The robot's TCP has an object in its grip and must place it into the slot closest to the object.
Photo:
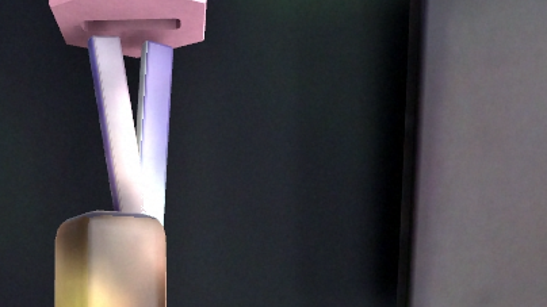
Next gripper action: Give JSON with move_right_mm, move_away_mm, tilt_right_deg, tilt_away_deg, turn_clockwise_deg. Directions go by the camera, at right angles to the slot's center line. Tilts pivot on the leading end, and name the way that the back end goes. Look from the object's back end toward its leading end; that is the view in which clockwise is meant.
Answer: {"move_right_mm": -0.1, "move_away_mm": -0.4, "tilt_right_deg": 0, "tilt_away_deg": -1, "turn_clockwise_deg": -30}
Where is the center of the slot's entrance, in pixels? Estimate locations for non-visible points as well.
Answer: (130, 25)
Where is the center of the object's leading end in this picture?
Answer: (131, 38)
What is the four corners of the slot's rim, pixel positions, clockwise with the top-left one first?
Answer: (79, 20), (180, 18), (180, 29), (83, 31)
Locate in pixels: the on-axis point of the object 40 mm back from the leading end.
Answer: (131, 250)
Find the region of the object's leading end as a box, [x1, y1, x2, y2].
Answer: [86, 27, 174, 49]
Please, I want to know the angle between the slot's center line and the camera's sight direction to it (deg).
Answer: 65.2°
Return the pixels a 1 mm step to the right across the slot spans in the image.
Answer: 5.3
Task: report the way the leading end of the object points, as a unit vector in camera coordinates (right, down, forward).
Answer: [0.00, -0.99, 0.11]
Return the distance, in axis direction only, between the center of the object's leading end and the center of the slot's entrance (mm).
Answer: 2.5 mm
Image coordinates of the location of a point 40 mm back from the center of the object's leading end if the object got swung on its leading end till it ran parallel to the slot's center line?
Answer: (129, 250)
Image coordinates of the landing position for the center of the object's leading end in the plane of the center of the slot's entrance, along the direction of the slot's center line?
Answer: (131, 26)
